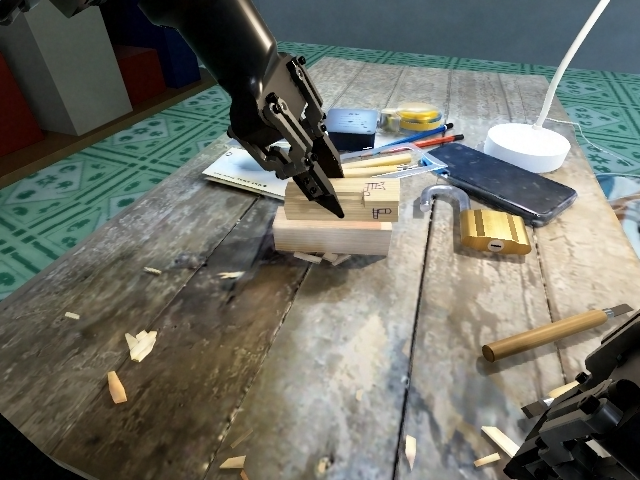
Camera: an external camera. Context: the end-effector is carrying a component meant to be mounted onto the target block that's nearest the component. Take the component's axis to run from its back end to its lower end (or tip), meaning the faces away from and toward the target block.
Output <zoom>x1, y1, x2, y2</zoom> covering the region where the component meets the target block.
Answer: <zoom>220, 70, 480, 330</zoom>
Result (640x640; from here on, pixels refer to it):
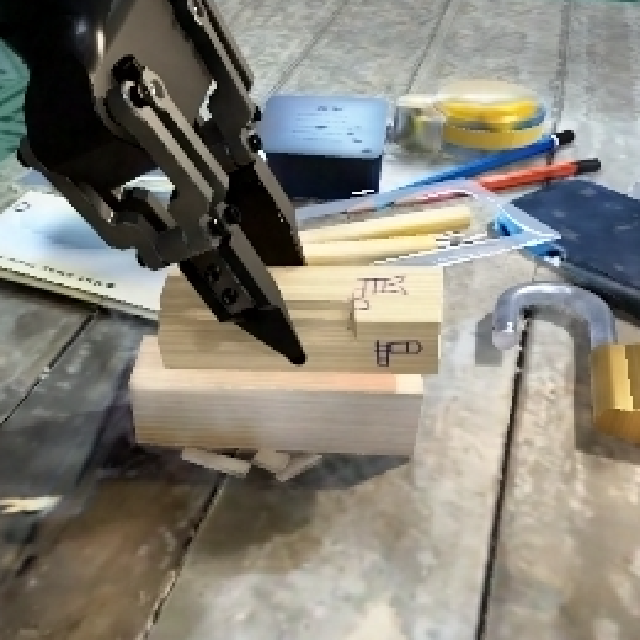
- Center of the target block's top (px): (277,362)
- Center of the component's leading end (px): (302,343)
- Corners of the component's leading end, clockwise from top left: (182,316), (441,318), (438,374), (164,368)
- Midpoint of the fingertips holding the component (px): (306,333)
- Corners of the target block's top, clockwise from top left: (142,333), (417,343), (425,394), (128,383)
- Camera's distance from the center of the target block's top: 34.1 cm
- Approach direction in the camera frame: [0.00, 0.77, 0.64]
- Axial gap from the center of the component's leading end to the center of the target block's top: 10 mm
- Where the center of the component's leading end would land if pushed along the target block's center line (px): (301,365)
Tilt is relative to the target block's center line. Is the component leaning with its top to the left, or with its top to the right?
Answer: Top to the left
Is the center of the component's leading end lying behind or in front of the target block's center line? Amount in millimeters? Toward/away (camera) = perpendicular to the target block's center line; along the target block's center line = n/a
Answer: In front, 1 mm
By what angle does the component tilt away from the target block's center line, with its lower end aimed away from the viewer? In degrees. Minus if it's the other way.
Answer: 7
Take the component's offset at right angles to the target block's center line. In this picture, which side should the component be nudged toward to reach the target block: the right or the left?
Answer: It should be nudged toward the left.
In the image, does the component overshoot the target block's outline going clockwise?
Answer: Yes.
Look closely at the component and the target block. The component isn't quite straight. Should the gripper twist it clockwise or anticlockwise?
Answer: anticlockwise
